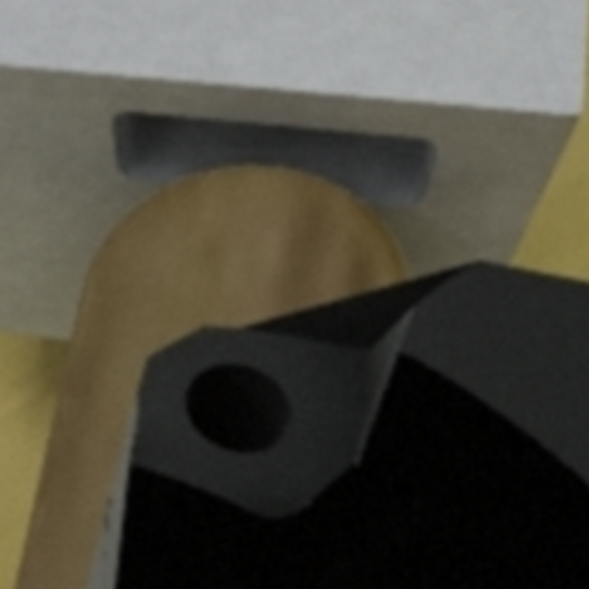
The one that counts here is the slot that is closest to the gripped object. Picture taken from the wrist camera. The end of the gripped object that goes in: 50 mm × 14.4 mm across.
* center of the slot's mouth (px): (269, 160)
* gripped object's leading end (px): (264, 188)
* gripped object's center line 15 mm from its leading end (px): (251, 266)
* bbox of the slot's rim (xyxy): [110, 109, 442, 208]
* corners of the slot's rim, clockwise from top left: (110, 109), (442, 140), (421, 208), (118, 177)
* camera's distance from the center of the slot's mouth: 17.0 cm
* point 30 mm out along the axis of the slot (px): (241, 321)
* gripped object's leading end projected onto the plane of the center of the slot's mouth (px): (266, 177)
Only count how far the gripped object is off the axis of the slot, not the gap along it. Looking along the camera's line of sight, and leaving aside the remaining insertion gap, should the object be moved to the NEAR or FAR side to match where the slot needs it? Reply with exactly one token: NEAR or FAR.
NEAR
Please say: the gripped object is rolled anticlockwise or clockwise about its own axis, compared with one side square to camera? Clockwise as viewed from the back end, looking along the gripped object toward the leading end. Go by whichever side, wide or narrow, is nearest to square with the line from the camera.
anticlockwise
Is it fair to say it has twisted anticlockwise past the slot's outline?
Yes
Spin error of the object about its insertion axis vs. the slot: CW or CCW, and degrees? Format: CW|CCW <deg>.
CCW 2
